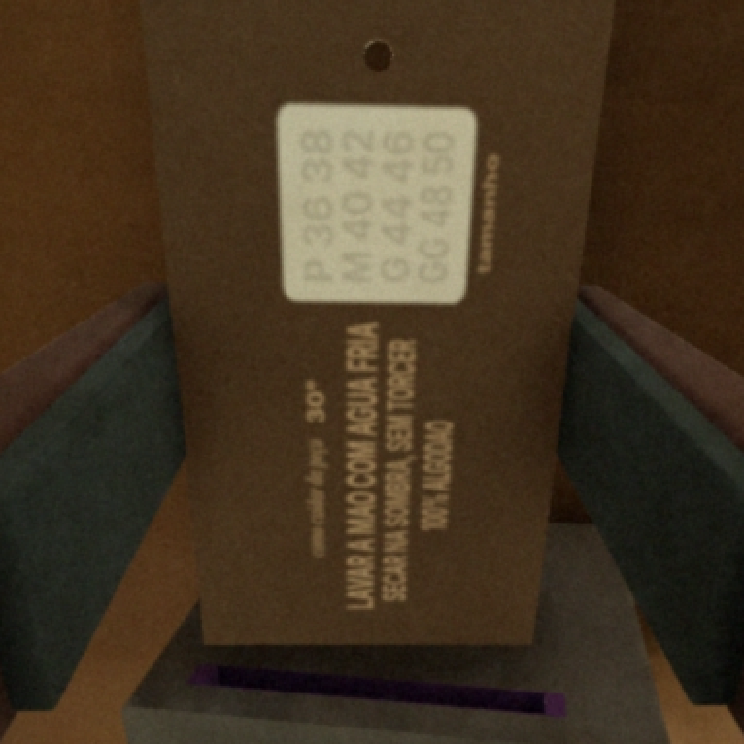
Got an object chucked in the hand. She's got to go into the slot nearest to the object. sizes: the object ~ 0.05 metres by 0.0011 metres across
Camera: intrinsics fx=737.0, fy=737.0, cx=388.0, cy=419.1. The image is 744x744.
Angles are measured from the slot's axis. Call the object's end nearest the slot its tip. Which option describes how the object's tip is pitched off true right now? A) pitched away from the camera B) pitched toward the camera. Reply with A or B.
A
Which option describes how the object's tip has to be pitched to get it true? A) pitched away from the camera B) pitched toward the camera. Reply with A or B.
B
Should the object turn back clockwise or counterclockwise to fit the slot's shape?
clockwise
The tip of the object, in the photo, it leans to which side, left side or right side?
left
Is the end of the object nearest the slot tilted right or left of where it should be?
left
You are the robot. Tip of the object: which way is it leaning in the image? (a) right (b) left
b
